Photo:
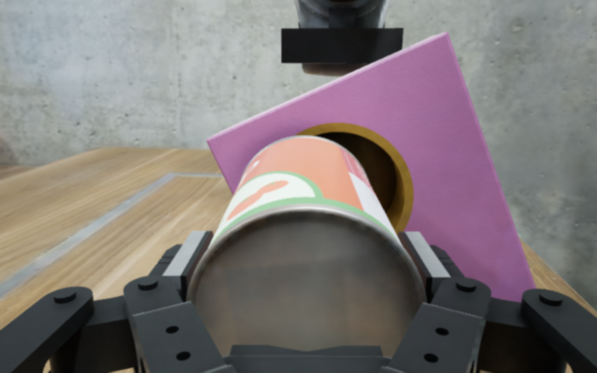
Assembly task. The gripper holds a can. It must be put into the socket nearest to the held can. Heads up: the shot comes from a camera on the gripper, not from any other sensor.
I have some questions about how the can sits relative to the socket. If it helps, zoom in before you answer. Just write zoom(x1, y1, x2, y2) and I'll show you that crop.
zoom(150, 33, 490, 373)
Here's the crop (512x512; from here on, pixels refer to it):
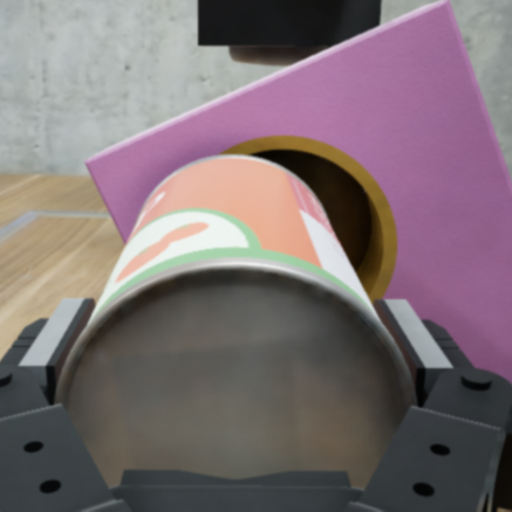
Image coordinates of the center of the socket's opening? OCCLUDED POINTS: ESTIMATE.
(281, 249)
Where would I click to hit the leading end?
(232, 253)
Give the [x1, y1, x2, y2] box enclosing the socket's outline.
[181, 149, 382, 341]
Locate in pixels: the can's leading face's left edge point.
(131, 245)
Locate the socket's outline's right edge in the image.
(382, 259)
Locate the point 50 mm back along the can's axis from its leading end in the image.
(233, 317)
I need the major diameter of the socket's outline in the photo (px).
202 px
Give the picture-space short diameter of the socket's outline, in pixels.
191 px
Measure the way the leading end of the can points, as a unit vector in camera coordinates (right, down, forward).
[0.01, -0.29, 0.96]
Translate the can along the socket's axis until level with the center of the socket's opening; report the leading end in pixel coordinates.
(233, 249)
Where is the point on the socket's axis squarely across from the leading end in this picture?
(281, 253)
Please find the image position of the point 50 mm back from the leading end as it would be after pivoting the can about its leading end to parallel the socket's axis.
(219, 311)
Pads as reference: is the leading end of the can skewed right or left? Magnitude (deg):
0°
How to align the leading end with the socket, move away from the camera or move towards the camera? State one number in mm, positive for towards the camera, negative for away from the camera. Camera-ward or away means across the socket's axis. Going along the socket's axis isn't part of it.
2
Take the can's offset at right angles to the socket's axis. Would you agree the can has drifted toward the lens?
No
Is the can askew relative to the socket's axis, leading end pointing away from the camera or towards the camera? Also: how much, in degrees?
towards, 1°
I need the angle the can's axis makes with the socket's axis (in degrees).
4°
